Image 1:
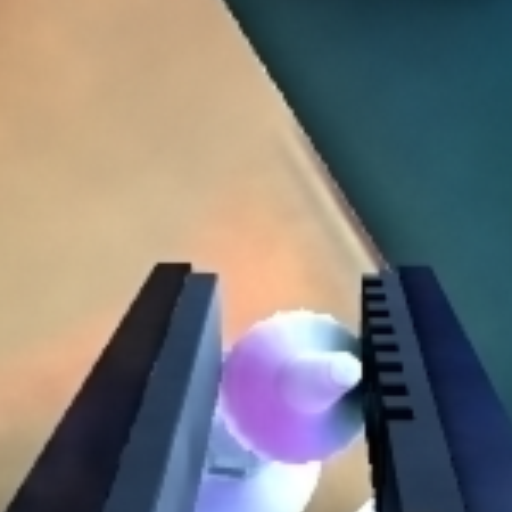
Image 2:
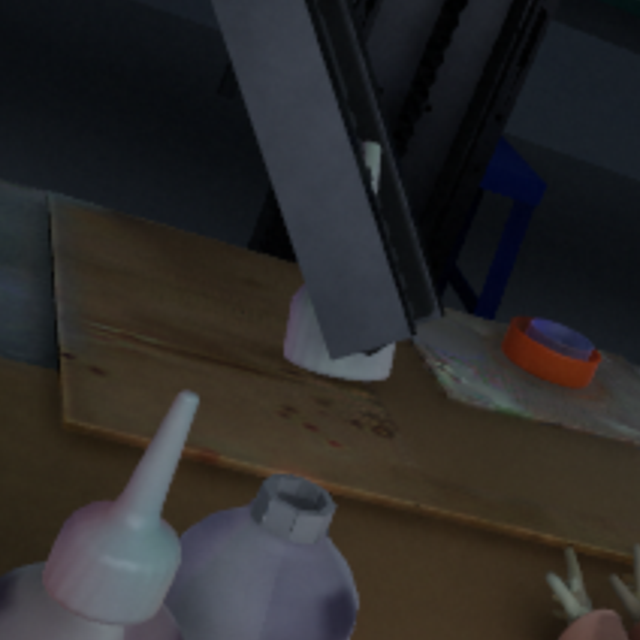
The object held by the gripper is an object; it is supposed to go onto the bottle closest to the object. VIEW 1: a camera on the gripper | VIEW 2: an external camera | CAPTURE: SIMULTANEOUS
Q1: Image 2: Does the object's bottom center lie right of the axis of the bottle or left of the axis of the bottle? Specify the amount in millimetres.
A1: left, 2 mm

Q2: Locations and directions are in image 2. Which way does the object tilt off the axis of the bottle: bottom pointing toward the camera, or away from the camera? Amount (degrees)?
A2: toward, 2.5 degrees

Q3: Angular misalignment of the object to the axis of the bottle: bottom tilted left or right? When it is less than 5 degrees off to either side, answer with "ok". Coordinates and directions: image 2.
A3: right

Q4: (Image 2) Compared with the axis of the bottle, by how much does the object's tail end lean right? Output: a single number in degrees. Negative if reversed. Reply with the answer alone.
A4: -12.3

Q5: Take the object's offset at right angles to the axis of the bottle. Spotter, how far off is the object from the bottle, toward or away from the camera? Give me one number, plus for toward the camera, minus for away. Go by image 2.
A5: +4 mm

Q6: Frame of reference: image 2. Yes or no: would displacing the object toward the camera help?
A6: No
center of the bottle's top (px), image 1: (234, 425)
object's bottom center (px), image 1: (288, 391)
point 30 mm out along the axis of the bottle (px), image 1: (253, 362)
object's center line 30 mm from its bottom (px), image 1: (329, 372)
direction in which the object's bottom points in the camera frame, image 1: [-0.19, 0.08, 0.98]
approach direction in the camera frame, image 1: [-0.19, 0.30, 0.93]
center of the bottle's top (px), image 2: (300, 494)
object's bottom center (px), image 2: (336, 368)
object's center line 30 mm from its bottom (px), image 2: (368, 175)
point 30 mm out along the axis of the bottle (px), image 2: (366, 334)
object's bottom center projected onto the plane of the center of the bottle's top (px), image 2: (282, 499)
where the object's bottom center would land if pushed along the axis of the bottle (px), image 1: (266, 437)

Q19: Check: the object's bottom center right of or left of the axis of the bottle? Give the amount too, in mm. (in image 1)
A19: right, 5 mm

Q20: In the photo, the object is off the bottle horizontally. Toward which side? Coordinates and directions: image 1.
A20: The right side
